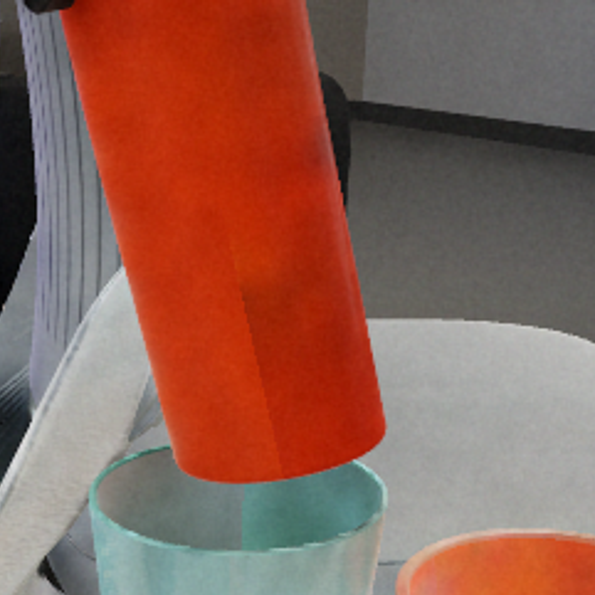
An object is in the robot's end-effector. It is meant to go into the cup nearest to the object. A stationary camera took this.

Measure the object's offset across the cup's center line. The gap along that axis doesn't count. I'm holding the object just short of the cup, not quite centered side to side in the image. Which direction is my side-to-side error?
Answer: Rightward.
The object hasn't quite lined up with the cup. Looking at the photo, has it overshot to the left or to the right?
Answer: It has overshot to the right.
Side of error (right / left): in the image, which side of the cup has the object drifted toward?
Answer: Right
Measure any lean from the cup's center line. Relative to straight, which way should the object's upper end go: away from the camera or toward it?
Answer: Its upper end should go toward the camera.
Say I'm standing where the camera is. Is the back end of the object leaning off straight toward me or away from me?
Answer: Away
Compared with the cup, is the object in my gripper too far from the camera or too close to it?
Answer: It's too far from the camera.
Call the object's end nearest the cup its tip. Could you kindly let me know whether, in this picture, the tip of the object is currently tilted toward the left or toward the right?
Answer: The tip is tilted toward the right.
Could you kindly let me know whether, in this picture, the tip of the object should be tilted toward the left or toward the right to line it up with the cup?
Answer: The tip should be tilted toward the left.
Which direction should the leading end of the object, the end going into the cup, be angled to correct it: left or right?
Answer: left
